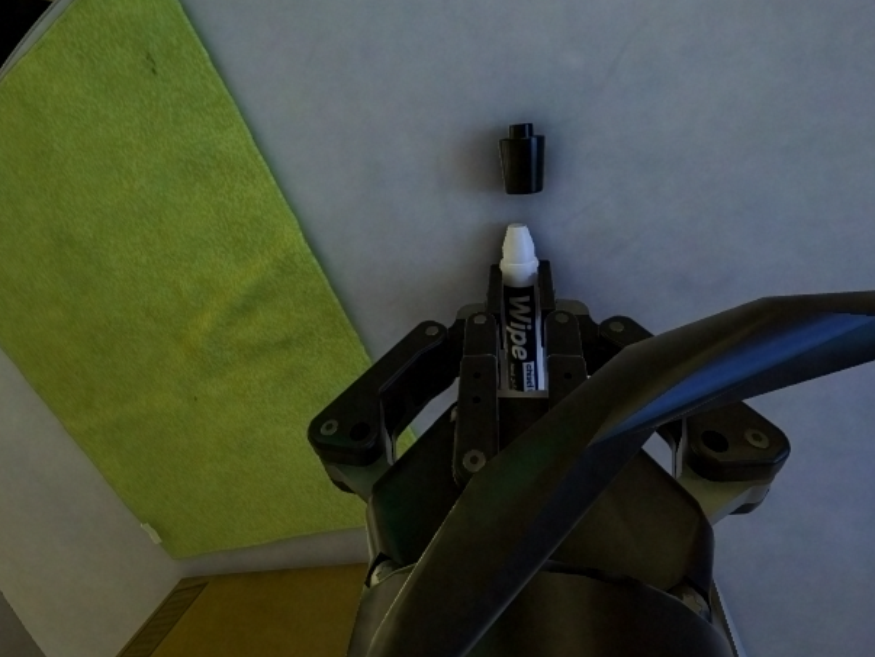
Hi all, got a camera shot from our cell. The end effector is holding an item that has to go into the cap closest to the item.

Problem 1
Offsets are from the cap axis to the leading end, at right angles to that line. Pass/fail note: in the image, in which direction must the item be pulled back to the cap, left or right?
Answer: Right
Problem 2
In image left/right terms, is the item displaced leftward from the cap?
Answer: Yes
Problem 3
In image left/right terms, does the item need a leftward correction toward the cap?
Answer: No
